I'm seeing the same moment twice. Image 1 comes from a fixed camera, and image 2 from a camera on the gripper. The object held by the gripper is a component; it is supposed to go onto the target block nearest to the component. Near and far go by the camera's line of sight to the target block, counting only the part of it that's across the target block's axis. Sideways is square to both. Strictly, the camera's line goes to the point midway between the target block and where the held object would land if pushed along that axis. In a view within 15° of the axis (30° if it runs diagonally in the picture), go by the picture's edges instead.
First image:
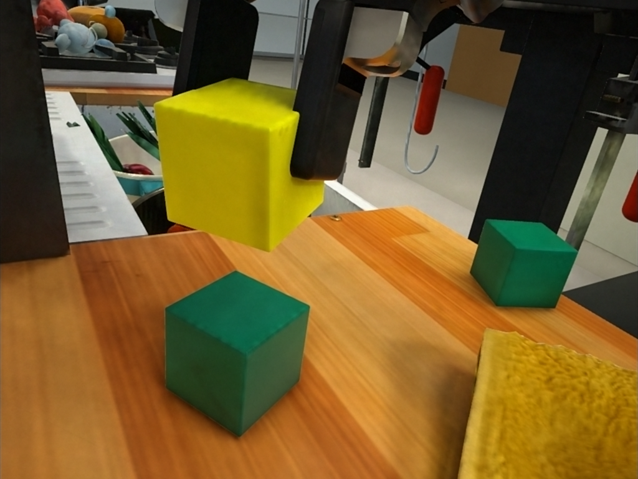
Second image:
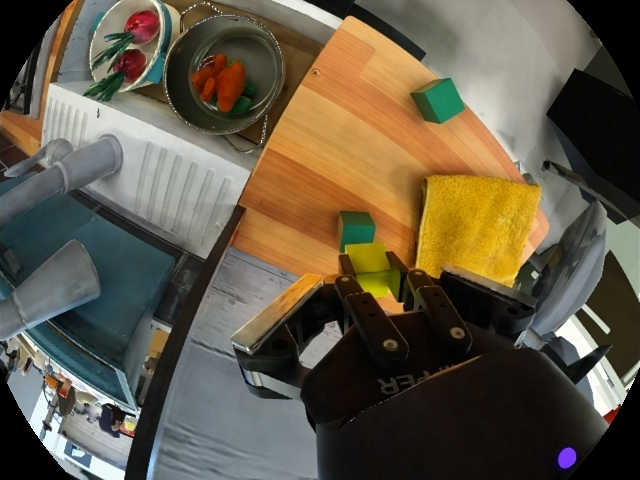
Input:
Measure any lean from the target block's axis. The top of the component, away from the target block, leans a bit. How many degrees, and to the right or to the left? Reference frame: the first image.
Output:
4.8° to the left
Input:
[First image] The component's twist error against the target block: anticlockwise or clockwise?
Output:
The twist error is anticlockwise.
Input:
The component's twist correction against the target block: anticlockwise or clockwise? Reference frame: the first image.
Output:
The twist correction is clockwise.
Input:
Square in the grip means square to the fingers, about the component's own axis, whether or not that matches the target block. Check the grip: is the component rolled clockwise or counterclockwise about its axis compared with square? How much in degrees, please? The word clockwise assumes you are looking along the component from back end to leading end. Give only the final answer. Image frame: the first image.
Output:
1.9° counterclockwise
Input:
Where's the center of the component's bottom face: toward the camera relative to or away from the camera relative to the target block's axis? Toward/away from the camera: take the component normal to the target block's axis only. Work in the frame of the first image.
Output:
Away
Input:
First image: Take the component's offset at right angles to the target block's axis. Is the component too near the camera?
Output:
No
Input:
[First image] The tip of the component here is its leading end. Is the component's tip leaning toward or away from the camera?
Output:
It's leaning away from the camera.
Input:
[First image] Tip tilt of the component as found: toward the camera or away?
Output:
As found, the tip is tilted 5.4° away from the camera.
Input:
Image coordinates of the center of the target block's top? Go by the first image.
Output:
[240, 305]
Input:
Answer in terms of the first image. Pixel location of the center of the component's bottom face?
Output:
[249, 211]
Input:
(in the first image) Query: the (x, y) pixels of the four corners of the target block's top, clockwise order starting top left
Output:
[162, 306], [235, 268], [312, 305], [246, 354]
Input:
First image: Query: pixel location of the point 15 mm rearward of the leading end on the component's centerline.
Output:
[248, 157]
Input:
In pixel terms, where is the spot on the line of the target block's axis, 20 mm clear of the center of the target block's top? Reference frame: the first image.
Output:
[244, 242]
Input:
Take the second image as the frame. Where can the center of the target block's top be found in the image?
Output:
[357, 240]
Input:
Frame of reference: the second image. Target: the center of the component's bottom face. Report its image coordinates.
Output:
[363, 257]
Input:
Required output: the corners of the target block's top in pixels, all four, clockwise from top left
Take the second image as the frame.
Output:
[343, 224], [376, 226], [370, 254], [339, 253]
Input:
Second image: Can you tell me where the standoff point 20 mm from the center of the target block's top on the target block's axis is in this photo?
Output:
[362, 253]
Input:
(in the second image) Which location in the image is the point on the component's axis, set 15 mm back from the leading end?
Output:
[367, 271]
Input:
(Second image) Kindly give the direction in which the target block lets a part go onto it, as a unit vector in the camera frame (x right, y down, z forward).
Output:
[-0.04, -0.53, 0.85]
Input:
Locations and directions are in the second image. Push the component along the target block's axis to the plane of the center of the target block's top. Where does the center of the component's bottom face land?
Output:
[357, 238]
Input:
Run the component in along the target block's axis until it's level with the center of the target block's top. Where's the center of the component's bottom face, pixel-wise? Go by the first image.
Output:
[242, 302]
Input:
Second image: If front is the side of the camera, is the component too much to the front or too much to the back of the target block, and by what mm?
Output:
Too much to the front, 2 mm.
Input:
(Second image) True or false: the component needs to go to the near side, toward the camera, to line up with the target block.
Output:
False
